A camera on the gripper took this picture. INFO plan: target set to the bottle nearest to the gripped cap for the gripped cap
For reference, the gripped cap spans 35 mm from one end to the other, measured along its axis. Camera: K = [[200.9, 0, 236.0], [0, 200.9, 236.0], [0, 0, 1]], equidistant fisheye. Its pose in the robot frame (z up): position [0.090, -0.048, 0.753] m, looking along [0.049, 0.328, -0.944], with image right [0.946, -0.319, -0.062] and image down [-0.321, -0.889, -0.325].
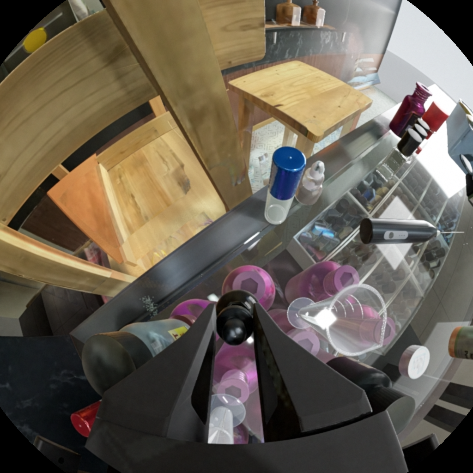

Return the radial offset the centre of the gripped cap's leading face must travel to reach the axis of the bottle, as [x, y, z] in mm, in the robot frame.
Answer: [1.9, 4.5, 0.0]

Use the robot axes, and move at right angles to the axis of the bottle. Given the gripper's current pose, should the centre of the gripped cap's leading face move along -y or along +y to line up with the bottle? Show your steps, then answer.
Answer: Move right ≈ 0.4 mm, along [0.95, -0.32, 0.00]
Move down in the image ≈ -4.9 mm, along [-0.32, -0.95, 0.00]
y: 0.4 × -0.32 + -4.9 × -0.95 = 4.5 mm
Answer: +y

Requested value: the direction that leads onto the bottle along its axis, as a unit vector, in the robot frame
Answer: [0.00, 0.00, -1.00]

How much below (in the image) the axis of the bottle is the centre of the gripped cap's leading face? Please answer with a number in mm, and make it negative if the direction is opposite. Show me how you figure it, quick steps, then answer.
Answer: Leading end at (234, 322), bottle at (235, 314)
Gap along the axis ≈ 1.5 mm
Pushed straight on, it lands at (235, 322)
Its miss has a component of 7.7 px down in the image
Scale that way ≈ 1.56 px/mm
Offset = 7.7 / 1.56 = 4.9 mm
Answer: 4.9
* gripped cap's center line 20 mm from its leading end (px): (234, 329)
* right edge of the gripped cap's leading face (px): (252, 321)
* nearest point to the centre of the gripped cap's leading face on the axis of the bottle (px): (235, 314)
